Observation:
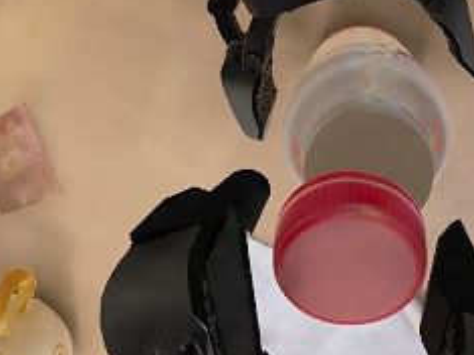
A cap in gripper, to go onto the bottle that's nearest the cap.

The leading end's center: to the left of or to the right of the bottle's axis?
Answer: Left
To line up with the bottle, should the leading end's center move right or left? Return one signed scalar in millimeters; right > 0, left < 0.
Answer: 6
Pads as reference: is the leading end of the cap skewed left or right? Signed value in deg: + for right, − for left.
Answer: 0
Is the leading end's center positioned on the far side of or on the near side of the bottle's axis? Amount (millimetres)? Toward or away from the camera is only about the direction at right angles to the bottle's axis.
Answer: Far side, 14 mm
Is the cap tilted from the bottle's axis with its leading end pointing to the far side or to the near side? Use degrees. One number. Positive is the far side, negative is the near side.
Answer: -9
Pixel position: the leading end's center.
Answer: [350, 234]
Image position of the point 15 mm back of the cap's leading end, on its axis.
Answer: [349, 268]
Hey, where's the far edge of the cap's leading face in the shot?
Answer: [352, 289]
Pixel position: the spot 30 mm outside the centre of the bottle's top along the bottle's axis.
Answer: [372, 221]
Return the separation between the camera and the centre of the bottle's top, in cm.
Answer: 14.8 cm
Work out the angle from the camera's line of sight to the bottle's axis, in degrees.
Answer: 20°
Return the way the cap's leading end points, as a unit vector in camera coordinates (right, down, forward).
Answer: [0.02, -0.55, 0.84]
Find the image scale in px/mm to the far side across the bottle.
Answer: 3.3
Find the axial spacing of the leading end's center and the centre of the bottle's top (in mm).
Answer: 9 mm
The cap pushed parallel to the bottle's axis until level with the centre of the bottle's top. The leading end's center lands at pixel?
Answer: [350, 220]
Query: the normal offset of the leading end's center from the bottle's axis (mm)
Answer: 15 mm
